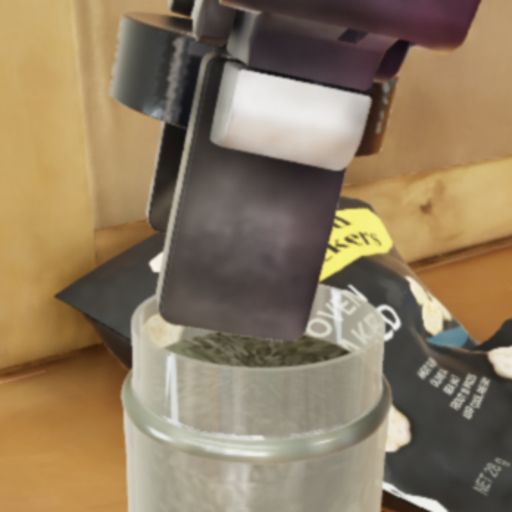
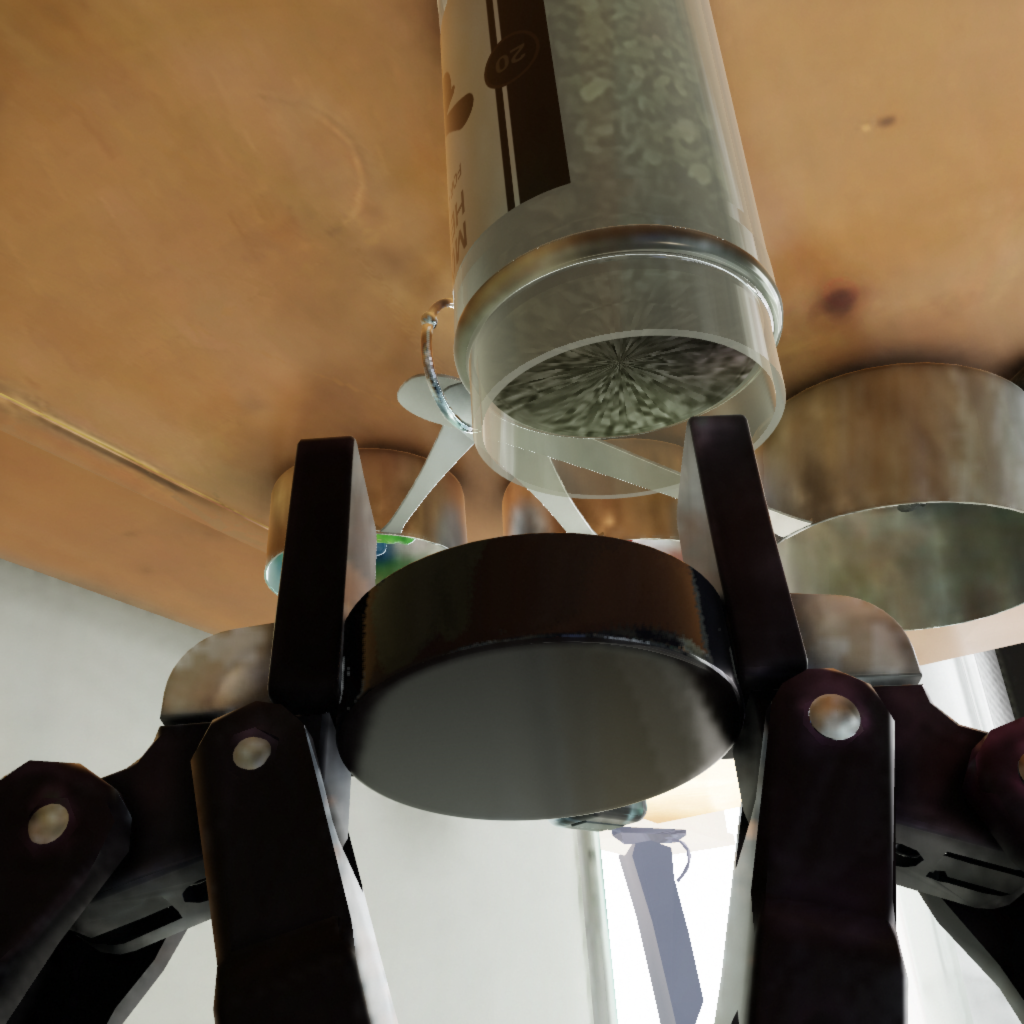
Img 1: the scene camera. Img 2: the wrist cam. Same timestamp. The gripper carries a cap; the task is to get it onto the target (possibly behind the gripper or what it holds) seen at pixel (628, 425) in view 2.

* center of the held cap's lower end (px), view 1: (247, 119)
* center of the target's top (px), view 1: (258, 318)
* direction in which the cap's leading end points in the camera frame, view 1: [-0.21, 0.92, 0.33]
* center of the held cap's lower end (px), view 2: (533, 646)
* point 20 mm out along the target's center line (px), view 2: (647, 567)
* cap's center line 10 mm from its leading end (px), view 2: (540, 724)
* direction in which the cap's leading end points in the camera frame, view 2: [-0.06, -0.79, 0.61]
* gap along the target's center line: 28.9 mm
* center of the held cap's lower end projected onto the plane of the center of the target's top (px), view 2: (517, 434)
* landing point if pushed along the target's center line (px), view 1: (244, 287)

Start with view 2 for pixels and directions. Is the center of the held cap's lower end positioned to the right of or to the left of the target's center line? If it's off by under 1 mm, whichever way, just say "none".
left

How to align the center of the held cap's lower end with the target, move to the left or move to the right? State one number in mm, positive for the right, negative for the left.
14.3

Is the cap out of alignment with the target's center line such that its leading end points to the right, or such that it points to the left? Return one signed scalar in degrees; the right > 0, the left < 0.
-1

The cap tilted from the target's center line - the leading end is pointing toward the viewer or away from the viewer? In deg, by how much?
10° away

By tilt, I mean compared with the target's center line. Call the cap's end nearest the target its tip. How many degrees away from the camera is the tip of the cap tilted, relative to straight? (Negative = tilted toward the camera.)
10°

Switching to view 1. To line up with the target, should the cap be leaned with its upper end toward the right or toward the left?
Its upper end should be leaned toward the left.

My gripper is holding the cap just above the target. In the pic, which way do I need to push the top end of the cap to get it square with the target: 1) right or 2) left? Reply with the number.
2

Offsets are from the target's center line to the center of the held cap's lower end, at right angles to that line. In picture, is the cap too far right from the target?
No
